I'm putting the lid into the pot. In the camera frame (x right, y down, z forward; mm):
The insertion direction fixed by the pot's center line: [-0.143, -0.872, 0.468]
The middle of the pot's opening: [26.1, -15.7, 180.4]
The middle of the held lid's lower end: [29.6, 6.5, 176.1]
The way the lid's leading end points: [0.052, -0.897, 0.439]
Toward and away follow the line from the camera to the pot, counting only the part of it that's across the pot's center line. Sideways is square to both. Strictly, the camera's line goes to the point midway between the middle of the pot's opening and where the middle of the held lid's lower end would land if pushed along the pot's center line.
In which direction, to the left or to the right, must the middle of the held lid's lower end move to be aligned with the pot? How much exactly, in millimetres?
Right, 1.3 mm

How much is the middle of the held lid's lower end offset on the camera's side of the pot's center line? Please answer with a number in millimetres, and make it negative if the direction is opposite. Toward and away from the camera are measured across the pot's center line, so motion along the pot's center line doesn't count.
-6.6

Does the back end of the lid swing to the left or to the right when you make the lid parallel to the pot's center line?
Right
